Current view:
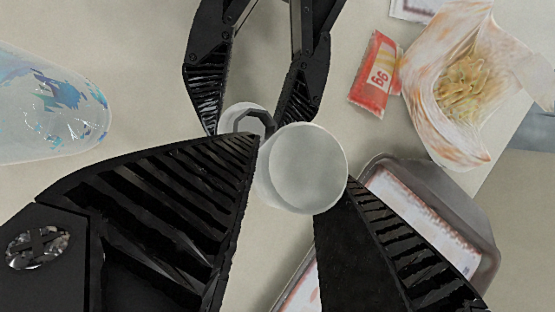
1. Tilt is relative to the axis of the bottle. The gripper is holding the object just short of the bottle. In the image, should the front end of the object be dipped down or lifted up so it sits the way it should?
up
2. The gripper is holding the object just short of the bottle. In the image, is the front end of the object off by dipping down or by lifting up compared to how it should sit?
down
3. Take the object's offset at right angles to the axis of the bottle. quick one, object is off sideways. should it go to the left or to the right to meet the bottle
to the left
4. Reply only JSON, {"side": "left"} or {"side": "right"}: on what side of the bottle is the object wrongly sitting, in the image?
{"side": "right"}
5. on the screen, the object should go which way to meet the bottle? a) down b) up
b
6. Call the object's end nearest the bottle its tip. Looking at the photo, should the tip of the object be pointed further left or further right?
It should be pointed further right.
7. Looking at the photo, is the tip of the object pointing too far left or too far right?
It's pointing too far left.
